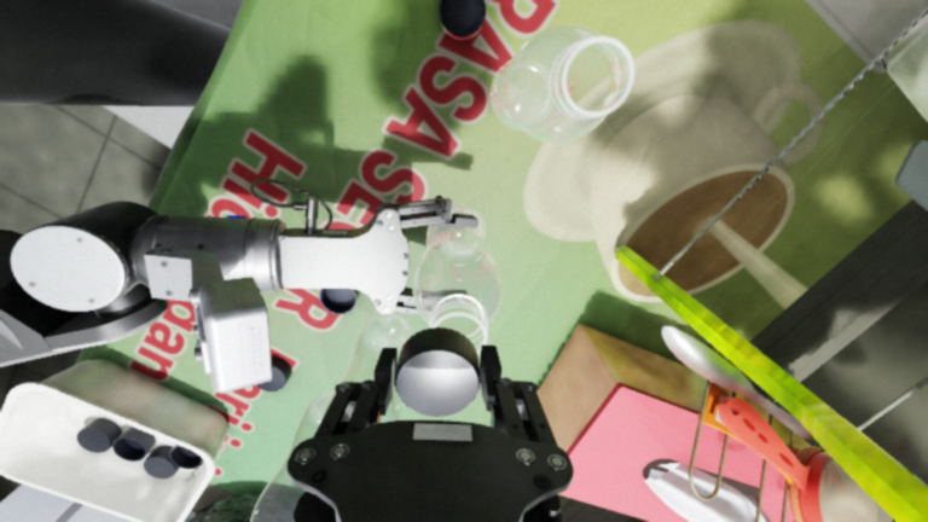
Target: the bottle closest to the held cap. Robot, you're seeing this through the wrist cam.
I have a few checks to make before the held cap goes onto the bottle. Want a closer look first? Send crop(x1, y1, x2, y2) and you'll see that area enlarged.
crop(310, 260, 490, 440)
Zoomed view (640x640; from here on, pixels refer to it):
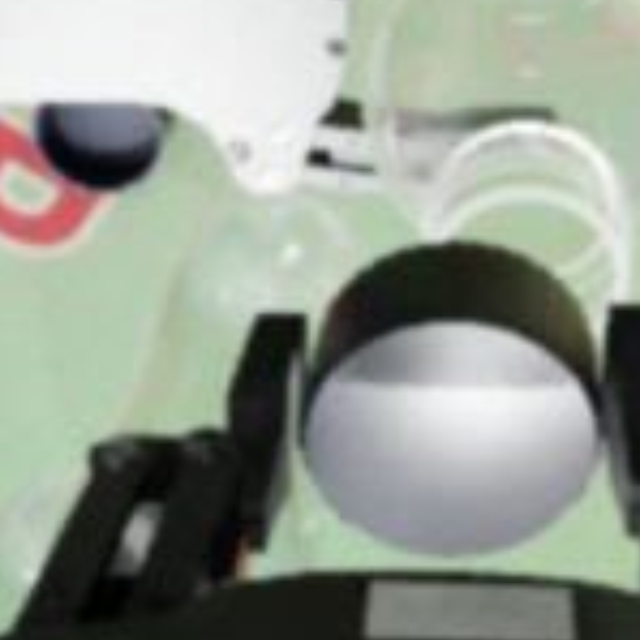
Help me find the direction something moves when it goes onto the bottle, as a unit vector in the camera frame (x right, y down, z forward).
[-0.02, -0.36, 0.93]
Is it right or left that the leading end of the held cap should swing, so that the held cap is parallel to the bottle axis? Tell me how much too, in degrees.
Right, 0.4°
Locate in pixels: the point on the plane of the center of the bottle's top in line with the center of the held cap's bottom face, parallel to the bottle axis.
(461, 271)
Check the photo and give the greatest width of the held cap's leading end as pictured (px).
282 px
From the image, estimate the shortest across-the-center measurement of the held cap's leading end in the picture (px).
233 px
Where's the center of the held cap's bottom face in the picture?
(455, 361)
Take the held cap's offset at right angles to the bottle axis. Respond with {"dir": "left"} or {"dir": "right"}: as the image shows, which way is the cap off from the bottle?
{"dir": "left"}
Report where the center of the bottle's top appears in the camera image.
(526, 281)
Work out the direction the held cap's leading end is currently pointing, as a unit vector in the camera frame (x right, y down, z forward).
[-0.03, -0.37, 0.93]
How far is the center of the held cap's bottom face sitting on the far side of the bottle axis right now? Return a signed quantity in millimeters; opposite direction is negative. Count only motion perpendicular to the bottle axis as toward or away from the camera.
-1.8
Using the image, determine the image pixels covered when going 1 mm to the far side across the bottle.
5.4
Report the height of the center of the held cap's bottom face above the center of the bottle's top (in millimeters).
23.9 mm
